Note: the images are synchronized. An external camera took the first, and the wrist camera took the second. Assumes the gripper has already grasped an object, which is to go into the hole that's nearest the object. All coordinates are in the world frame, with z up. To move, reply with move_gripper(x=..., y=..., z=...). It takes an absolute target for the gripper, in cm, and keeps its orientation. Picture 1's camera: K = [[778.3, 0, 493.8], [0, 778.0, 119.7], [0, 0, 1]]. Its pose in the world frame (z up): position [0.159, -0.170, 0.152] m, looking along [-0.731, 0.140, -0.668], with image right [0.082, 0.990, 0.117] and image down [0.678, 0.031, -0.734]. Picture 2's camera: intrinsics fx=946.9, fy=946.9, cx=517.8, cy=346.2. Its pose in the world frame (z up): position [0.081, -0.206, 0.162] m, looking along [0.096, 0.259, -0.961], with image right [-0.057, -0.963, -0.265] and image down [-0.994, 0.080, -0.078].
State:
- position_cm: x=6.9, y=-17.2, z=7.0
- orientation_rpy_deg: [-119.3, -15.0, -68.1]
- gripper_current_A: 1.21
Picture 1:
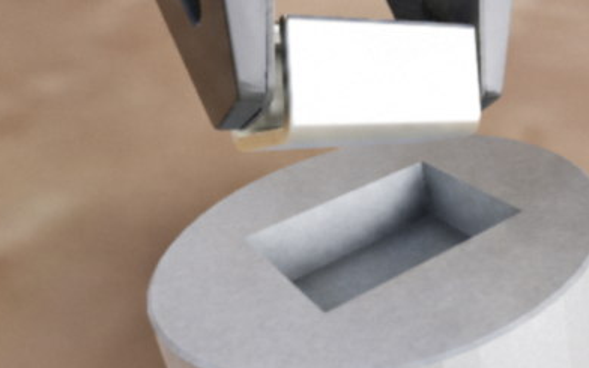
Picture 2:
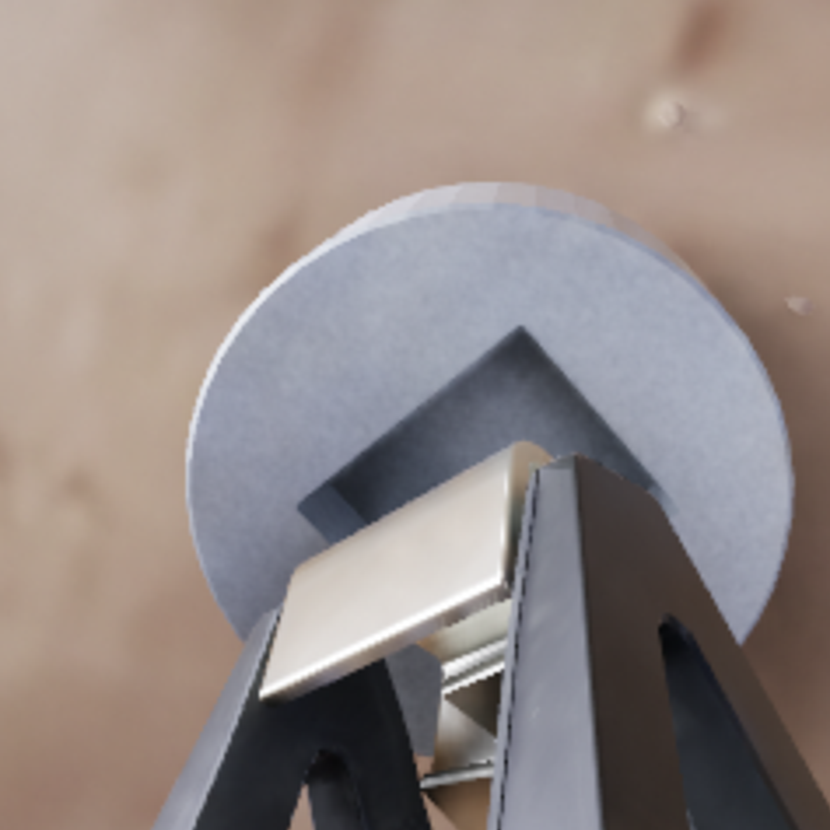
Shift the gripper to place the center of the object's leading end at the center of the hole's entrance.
move_gripper(x=7.3, y=-16.8, z=5.4)
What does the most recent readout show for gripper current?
1.21 A
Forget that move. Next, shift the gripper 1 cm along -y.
move_gripper(x=6.9, y=-18.2, z=7.0)
